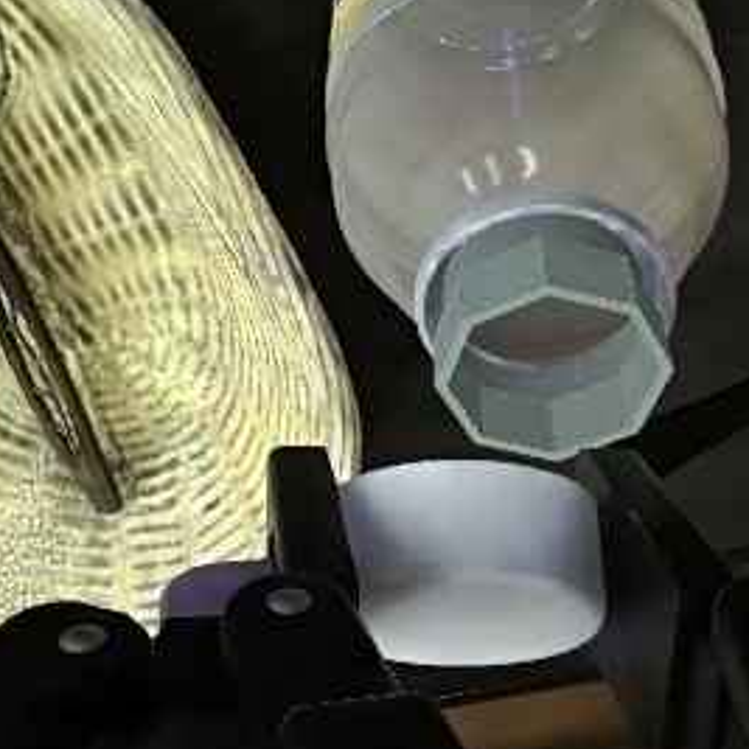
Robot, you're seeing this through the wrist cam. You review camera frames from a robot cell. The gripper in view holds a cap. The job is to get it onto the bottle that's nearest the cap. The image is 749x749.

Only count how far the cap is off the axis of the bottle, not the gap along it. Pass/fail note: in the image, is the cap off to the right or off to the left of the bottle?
Off to the left
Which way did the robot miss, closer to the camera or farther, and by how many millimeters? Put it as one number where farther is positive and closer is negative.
+9.2 mm
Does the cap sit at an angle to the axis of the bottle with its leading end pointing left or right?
right
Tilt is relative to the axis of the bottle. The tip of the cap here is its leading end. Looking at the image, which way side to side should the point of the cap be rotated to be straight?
Left
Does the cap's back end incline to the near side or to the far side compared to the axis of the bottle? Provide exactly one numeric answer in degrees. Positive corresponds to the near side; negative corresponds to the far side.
-21
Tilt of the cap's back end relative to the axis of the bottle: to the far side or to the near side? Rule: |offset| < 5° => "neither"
far side
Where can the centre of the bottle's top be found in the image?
(553,379)
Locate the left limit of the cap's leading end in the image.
(316,520)
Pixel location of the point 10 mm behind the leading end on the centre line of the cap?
(458,595)
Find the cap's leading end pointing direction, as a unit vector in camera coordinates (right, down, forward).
[0.05, -0.87, 0.50]
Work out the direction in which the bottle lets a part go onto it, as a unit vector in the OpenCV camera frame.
[0.08, -0.62, 0.78]
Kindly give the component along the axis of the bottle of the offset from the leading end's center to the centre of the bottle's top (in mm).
12.9 mm
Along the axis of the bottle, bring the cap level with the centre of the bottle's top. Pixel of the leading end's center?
(450,442)
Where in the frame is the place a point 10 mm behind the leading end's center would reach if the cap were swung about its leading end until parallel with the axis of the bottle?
(459,579)
